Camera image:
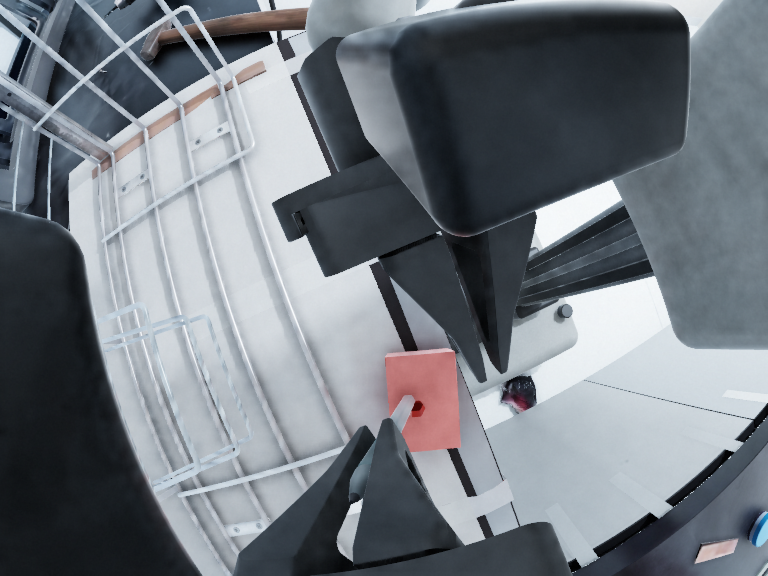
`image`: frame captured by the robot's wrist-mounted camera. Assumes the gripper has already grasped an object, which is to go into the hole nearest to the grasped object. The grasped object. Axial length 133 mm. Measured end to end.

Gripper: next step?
Swing the object's back end 7 degrees right, pivoting on its leading end. Move the object 5 mm right and 6 mm down in the image. Then slide it straight in.
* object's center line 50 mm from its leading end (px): [396, 422]
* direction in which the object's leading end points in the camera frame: [0.18, 0.10, 0.98]

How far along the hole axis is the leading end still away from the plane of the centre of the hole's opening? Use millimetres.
Hard to tell when looking along the axis: about 0 to 14 mm. A look from the side would help.
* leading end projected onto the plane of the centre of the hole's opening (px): [408, 399]
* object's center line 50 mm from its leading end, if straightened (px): [410, 421]
